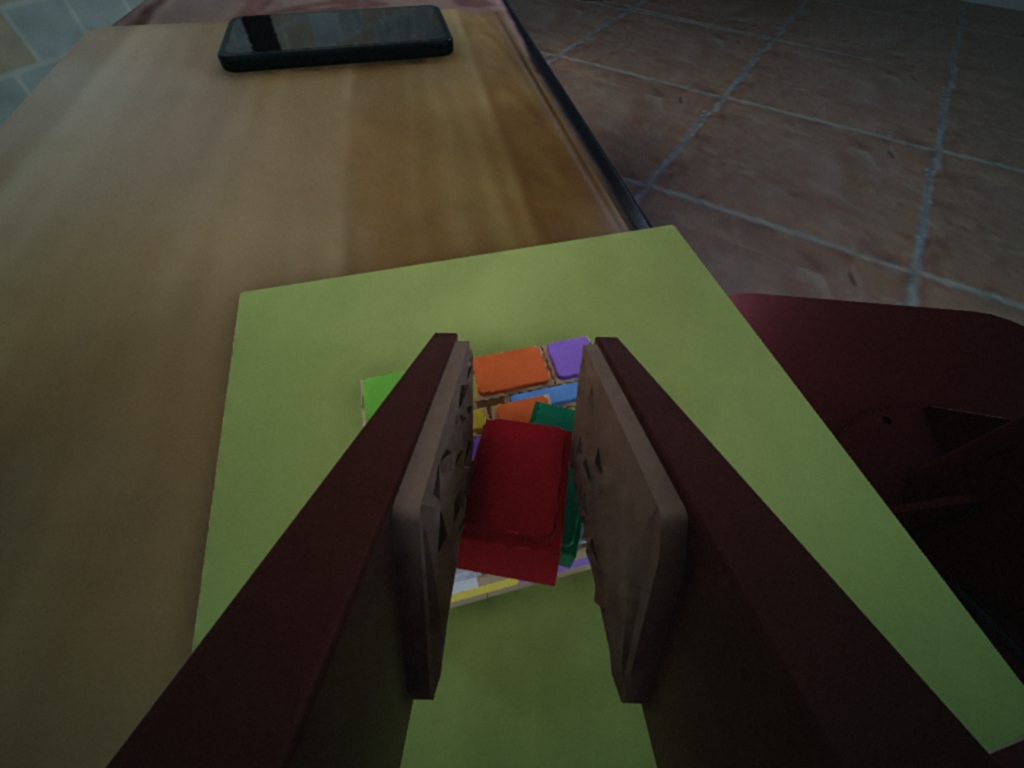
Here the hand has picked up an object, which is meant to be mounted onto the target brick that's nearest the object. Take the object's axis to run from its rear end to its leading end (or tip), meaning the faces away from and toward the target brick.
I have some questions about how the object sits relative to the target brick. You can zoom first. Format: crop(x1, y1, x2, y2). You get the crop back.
crop(330, 248, 850, 768)
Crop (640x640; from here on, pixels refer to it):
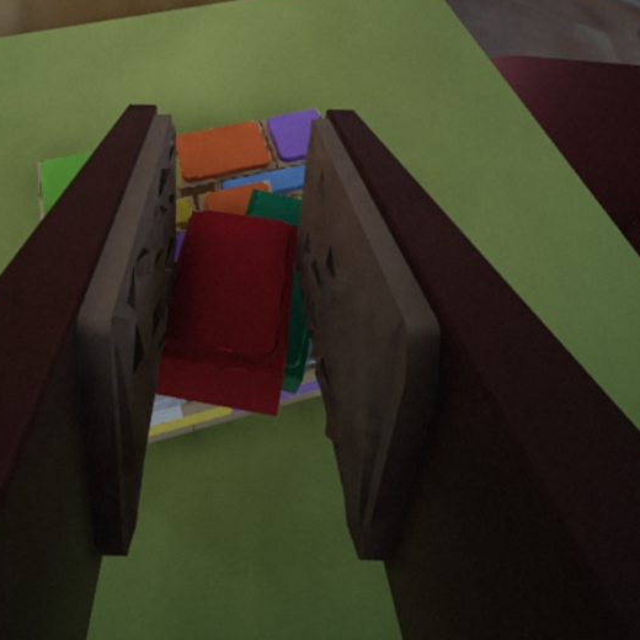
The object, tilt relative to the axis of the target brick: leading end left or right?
Right
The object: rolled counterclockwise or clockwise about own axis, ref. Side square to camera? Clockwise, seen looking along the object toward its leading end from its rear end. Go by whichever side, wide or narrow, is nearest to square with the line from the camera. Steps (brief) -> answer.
Across its leading end, its midline runs from (175, 315) to (285, 332)
Square to the camera, that would run from (174, 321) to (285, 326)
So it's rolled about 8° clockwise
So: Clockwise
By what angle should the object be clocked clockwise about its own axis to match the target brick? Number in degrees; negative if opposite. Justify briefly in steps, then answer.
Across its leading end, its midline runs from (175, 315) to (285, 332)
Matched to the target brick, that would run from (177, 310) to (284, 337)
So it's rolled about 6° counterclockwise
So: +6
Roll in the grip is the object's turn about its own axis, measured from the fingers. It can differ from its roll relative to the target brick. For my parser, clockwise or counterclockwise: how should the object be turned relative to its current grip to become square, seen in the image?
counterclockwise
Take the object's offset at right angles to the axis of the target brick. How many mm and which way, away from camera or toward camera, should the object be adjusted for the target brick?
13.4 mm away from the camera.
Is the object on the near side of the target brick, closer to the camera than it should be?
Yes
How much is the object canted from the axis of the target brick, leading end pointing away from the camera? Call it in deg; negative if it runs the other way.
-14
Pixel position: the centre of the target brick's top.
(276, 269)
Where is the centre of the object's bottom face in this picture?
(229, 323)
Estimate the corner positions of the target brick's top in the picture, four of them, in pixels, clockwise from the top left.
(257, 187), (331, 205), (299, 368), (211, 343)
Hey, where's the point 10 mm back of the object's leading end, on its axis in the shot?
(231, 280)
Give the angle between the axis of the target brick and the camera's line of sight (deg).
25
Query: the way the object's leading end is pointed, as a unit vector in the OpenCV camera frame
[-0.01, 0.76, 0.65]
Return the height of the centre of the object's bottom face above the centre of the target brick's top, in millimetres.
8.5
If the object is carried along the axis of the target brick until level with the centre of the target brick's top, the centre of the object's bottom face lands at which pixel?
(228, 341)
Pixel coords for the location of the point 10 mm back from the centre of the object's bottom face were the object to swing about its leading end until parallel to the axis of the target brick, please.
(231, 298)
